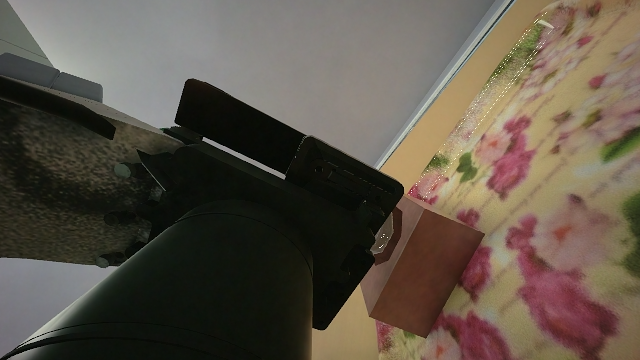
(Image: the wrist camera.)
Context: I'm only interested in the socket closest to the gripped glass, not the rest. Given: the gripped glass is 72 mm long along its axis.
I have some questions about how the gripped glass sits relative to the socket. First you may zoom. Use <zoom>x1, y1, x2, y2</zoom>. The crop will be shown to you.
<zoom>300, 170, 430, 300</zoom>
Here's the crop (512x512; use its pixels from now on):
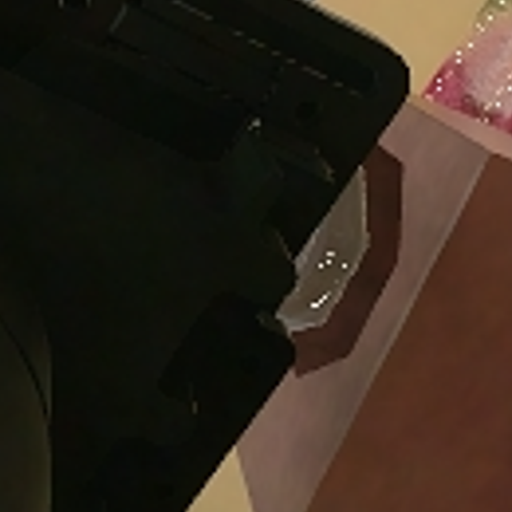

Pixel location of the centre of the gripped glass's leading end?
[296, 234]

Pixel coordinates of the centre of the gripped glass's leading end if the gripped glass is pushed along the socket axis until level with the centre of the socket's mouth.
[321, 244]

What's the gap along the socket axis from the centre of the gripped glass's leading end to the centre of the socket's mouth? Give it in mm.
6.4 mm

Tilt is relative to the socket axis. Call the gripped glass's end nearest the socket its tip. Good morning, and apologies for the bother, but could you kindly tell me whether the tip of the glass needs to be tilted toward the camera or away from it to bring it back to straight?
Toward

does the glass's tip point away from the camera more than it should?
yes

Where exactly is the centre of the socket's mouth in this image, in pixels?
[334, 252]

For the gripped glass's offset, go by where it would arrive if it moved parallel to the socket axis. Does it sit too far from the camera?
Yes.

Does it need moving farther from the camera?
No.
